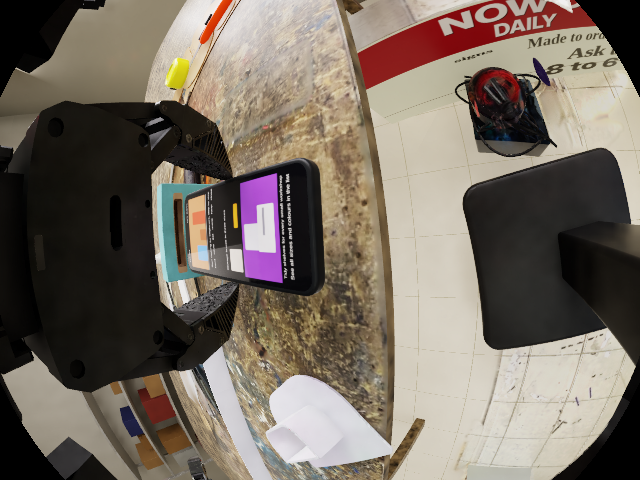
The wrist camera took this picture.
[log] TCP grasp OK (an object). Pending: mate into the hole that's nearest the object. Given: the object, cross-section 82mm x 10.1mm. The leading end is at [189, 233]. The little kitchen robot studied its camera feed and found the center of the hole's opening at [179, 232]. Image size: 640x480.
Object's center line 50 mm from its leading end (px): [210, 232]
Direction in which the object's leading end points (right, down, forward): [-0.82, 0.00, 0.57]
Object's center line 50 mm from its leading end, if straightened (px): [206, 233]
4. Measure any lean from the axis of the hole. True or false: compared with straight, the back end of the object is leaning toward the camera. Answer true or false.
false
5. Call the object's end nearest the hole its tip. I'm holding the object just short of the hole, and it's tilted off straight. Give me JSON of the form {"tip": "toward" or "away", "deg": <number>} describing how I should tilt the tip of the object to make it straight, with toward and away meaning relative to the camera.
{"tip": "away", "deg": 5}
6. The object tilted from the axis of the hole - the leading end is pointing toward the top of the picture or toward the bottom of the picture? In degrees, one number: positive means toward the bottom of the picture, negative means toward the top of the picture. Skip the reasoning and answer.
1
